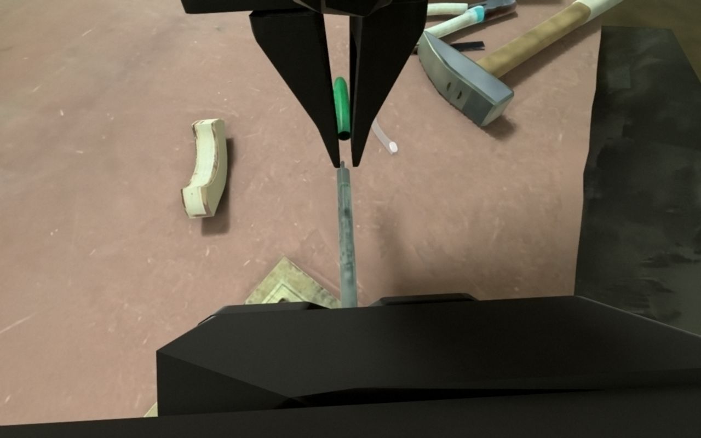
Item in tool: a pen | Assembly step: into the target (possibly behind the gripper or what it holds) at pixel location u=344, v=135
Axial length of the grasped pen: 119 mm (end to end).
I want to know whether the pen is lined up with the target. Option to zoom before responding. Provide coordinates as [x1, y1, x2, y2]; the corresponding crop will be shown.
[290, 110, 400, 220]
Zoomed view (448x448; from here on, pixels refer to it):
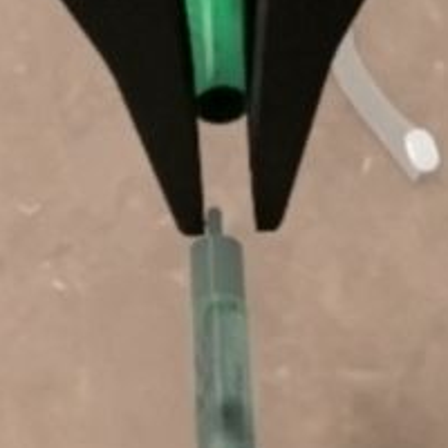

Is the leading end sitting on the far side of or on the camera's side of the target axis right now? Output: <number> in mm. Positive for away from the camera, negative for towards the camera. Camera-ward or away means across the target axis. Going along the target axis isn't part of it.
-1

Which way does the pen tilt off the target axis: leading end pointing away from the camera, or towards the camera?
Away

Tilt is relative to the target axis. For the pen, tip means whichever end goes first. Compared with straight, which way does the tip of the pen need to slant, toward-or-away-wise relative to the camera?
Toward the camera

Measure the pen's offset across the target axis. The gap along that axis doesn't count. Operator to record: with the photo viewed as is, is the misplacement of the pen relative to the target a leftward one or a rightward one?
Leftward

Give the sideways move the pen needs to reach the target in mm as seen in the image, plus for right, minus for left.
+2 mm

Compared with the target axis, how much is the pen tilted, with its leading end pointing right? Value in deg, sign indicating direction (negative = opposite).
1

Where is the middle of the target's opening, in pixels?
[220, 105]

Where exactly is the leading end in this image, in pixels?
[214, 208]

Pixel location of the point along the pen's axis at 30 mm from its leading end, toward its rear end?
[223, 398]

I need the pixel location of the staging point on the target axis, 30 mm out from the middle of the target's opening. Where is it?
[235, 282]

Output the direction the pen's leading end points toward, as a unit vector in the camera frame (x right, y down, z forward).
[-0.05, -0.90, 0.43]

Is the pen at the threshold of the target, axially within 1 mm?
No

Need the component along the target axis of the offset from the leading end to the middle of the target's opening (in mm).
18 mm

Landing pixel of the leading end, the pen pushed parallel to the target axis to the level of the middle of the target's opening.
[206, 102]

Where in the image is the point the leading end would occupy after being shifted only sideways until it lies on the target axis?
[229, 210]

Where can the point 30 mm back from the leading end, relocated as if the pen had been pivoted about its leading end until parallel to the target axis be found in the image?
[228, 403]
